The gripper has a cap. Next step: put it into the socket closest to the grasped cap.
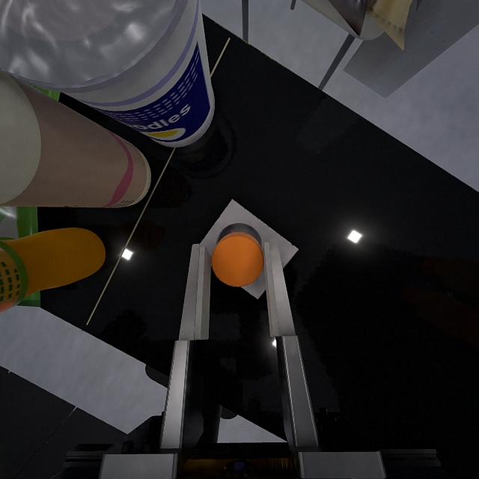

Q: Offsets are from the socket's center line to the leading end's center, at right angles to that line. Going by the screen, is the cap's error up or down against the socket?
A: The error is down on the screen.
